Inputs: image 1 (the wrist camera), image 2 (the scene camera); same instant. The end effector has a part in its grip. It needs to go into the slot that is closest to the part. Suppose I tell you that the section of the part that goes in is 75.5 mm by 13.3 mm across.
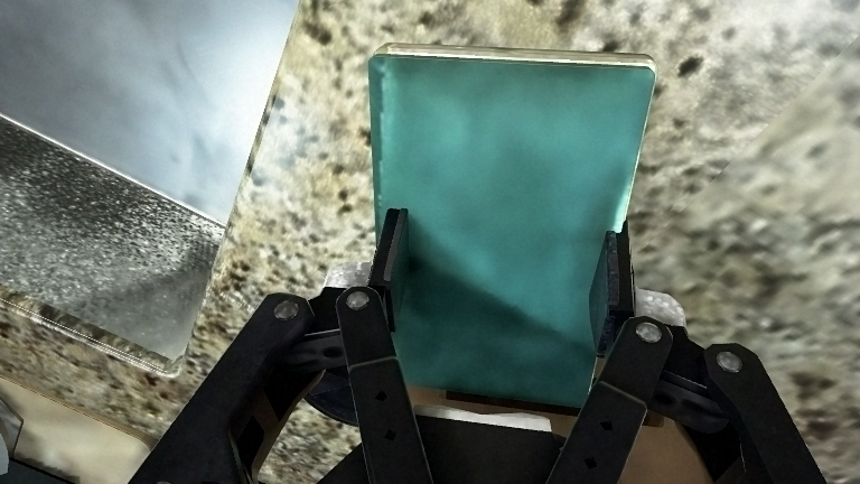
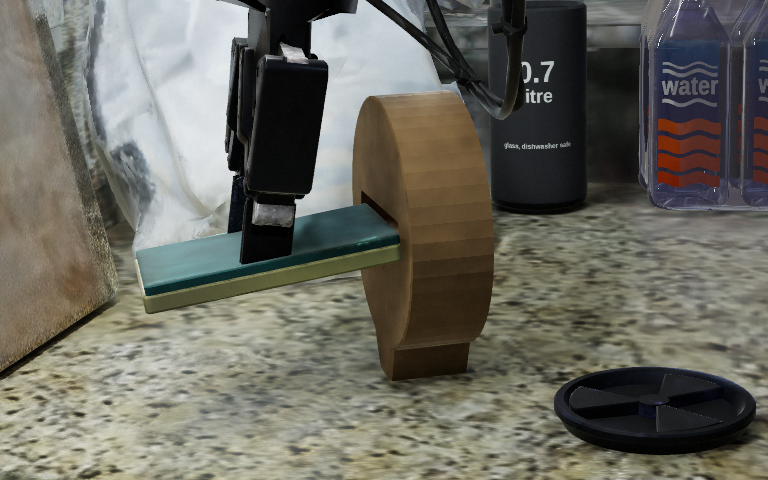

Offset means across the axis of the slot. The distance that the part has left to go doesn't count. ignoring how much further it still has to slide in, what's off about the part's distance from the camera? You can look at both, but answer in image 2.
it's too close

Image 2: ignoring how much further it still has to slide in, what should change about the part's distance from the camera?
make it farther

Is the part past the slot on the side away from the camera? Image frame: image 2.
No

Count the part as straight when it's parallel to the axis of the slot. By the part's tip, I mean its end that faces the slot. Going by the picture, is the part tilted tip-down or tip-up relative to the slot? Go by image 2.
tip-up

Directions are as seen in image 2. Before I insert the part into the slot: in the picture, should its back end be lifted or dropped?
Lifted

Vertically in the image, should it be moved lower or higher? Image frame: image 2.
Higher

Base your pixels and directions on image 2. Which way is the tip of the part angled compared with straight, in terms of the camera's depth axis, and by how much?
Toward the camera, 1.9°

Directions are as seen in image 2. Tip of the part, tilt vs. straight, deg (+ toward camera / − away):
1.9°
